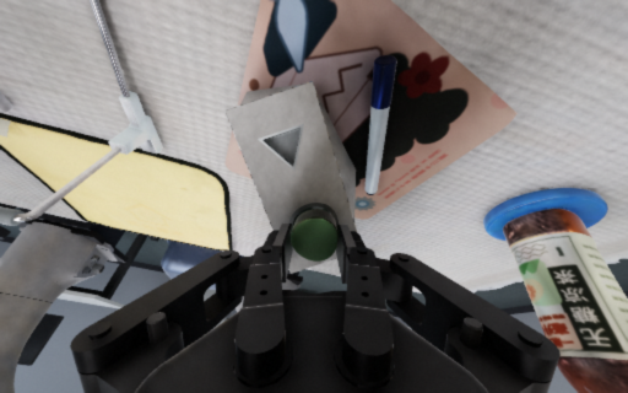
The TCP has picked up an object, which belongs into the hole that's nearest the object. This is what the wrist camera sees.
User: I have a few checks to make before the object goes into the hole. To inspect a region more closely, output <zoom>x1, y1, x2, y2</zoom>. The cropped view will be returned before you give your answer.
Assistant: <zoom>240, 180, 370, 310</zoom>
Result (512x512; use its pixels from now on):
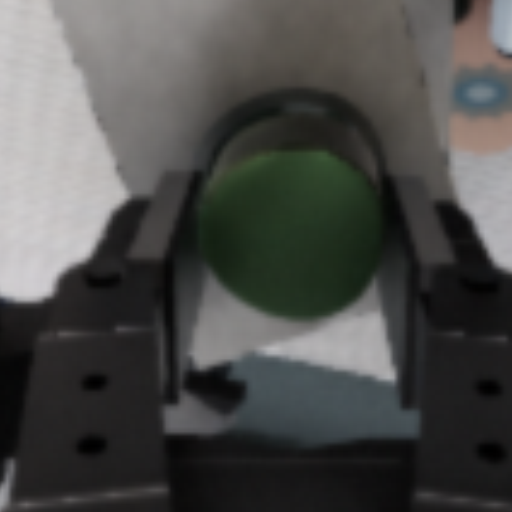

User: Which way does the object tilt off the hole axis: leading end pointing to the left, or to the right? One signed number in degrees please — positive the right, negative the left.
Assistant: 6

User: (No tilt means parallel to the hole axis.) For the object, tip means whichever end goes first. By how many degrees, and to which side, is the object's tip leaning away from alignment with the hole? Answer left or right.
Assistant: 6 degrees, right

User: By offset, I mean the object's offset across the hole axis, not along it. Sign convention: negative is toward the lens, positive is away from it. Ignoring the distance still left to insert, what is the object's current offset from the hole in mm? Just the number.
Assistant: -2

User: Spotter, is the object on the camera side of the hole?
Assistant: Yes
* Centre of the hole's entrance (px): (290, 184)
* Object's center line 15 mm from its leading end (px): (296, 227)
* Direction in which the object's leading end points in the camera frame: [0.01, -0.26, 0.96]
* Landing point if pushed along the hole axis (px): (293, 175)
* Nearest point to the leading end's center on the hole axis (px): (294, 199)
